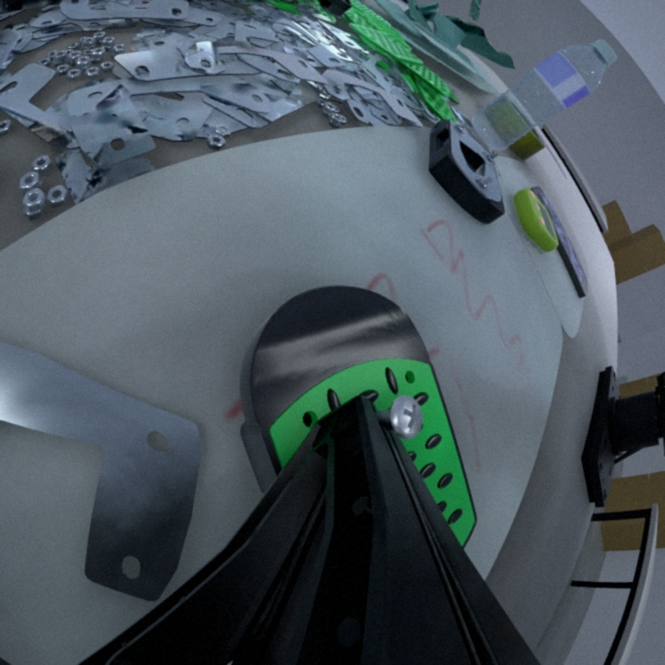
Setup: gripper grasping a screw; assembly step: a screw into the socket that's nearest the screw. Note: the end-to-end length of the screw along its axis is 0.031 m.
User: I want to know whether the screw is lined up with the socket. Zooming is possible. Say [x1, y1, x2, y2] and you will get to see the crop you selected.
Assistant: [270, 380, 400, 510]
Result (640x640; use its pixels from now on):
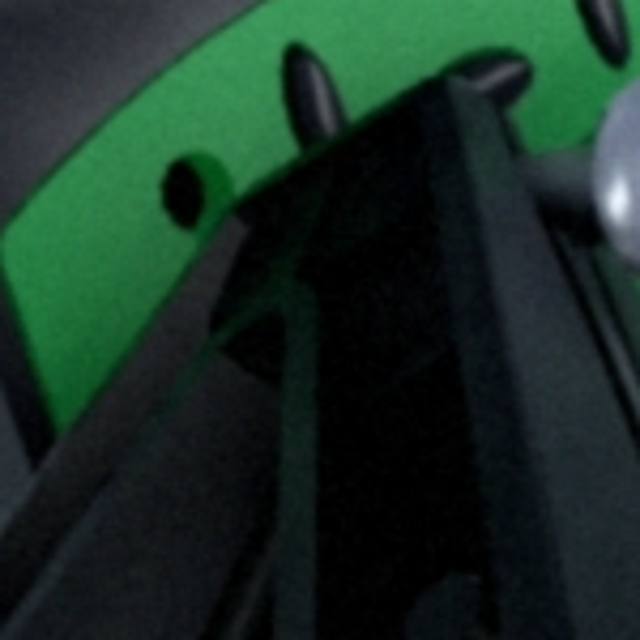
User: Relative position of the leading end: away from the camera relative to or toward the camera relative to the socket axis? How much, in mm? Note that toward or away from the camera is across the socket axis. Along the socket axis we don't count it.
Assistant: Away, 0.3 mm
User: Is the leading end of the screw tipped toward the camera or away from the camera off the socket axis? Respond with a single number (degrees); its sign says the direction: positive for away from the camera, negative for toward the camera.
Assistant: -3
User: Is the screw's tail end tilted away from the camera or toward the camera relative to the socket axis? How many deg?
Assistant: Away, 3°
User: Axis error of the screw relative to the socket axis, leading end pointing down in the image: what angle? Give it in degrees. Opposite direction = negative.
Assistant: 1
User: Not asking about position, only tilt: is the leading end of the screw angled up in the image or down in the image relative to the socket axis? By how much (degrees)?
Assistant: Down, 1°
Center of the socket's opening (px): (198, 193)
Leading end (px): (227, 241)
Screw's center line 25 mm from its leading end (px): (584, 196)
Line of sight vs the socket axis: 28°
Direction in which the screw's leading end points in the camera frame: [-0.57, 0.30, 0.76]
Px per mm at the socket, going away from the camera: 17.4
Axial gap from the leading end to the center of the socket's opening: 2.1 mm
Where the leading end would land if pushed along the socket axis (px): (207, 242)
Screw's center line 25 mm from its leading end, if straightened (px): (556, 211)
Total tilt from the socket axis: 4°
